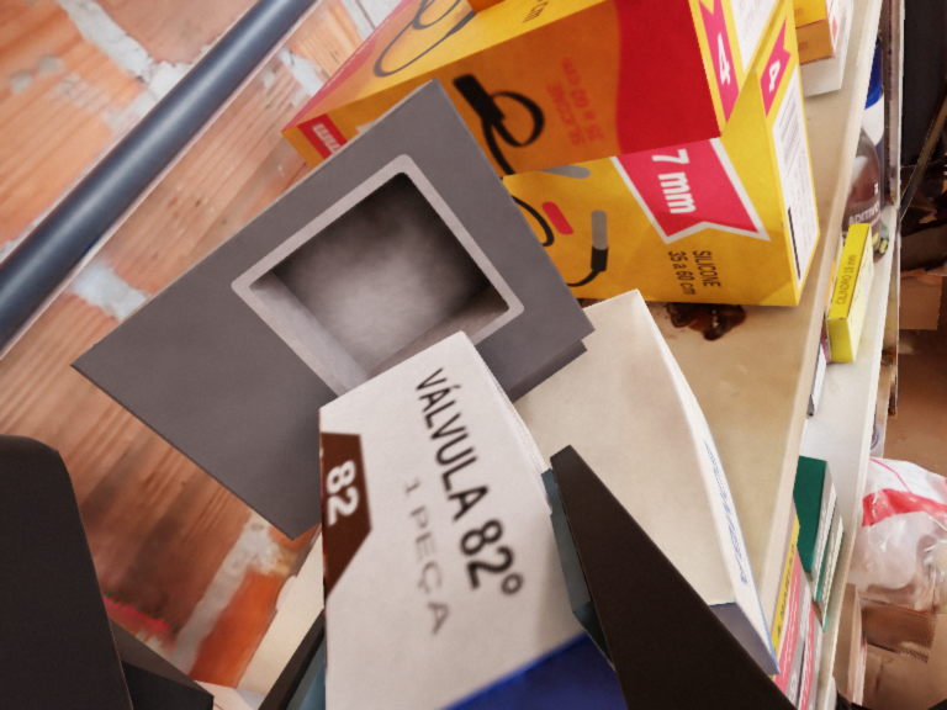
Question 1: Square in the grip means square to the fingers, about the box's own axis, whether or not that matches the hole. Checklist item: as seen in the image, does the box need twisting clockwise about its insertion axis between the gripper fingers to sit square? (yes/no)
No
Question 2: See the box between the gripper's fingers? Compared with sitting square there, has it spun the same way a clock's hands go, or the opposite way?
It has spun the same way as a clock's hands, by 7°.
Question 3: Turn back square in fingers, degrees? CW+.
-7°
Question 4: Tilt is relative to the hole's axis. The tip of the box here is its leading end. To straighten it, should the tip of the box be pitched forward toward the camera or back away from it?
The tip should be pitched back away from the camera.
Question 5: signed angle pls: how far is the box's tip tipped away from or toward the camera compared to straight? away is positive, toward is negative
-5°
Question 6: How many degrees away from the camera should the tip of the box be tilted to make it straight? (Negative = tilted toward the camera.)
5°
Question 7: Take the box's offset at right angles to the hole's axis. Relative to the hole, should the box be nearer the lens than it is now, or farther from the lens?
Nearer
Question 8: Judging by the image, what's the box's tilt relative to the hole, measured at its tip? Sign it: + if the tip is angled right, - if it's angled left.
-3°
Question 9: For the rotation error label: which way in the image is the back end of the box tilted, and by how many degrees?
Right, 3°
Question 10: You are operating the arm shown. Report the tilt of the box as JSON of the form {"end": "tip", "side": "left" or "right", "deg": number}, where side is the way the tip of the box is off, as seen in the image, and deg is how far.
{"end": "tip", "side": "left", "deg": 3}
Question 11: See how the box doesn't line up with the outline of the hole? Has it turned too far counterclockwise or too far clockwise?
clockwise
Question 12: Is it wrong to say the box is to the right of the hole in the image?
No
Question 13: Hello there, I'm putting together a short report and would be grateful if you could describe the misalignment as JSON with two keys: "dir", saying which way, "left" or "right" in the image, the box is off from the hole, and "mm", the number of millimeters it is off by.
{"dir": "right", "mm": 5.2}
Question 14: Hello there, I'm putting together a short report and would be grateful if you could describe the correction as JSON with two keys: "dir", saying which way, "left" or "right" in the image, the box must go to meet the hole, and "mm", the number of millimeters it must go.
{"dir": "left", "mm": 5.2}
